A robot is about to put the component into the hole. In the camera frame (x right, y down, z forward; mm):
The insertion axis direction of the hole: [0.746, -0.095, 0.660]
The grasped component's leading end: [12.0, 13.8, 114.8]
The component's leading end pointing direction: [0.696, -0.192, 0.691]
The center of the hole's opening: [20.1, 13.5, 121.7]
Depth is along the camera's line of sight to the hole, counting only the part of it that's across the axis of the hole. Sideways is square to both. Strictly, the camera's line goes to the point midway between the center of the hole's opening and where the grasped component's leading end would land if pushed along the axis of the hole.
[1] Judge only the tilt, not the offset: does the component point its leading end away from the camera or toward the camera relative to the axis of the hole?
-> away
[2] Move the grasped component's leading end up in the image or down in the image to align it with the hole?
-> down
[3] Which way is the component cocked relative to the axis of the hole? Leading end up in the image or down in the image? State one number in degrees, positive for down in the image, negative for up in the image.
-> -6.3
